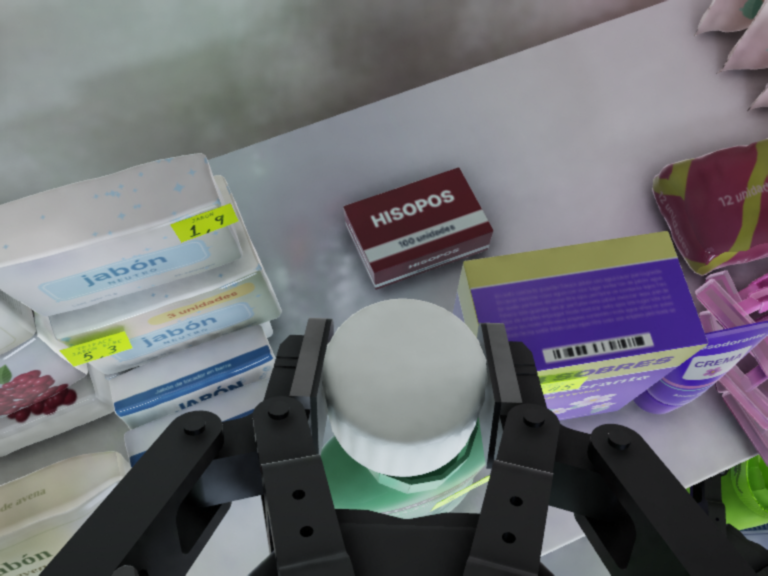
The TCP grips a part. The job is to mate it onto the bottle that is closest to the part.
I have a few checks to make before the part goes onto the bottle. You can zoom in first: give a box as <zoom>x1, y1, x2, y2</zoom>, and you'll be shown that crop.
<zoom>270, 300, 520, 550</zoom>
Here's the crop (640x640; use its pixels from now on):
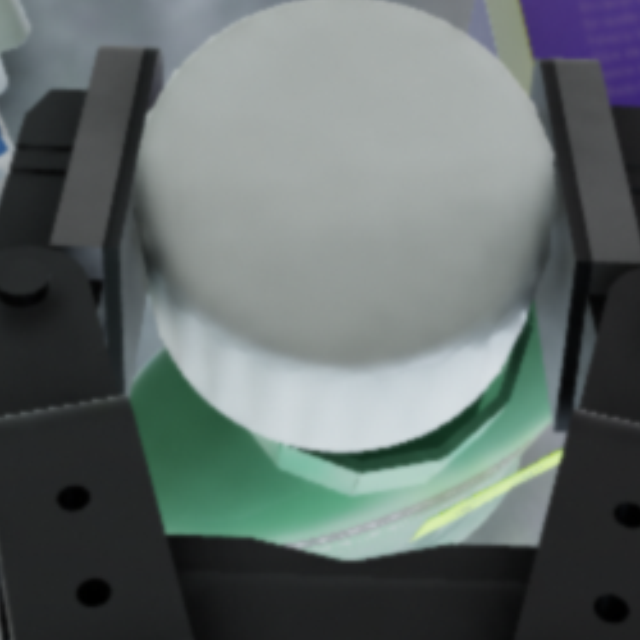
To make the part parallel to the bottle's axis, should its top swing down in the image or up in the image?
down
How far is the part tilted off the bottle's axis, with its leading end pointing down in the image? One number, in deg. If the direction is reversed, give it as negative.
4.7
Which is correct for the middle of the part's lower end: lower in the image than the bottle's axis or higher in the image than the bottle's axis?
higher
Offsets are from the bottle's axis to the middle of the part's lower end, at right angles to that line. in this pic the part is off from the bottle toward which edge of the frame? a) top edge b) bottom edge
a
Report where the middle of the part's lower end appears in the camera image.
(337,272)
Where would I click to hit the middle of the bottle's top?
(373,310)
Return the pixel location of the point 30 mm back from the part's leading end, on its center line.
(348,187)
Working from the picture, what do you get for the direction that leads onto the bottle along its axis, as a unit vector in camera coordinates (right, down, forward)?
[-0.01, 0.36, 0.93]
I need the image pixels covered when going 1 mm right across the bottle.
8.5
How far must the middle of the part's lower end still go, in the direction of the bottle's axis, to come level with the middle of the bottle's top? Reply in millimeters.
Can't tell exactly from nearly end-on: probably 1 to 23 mm. A side view would settle it.
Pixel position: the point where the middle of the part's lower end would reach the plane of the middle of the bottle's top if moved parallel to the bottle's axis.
(336,281)
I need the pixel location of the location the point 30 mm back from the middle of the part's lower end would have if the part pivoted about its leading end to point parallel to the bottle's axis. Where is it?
(347,210)
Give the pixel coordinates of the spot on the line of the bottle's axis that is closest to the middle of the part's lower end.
(375,301)
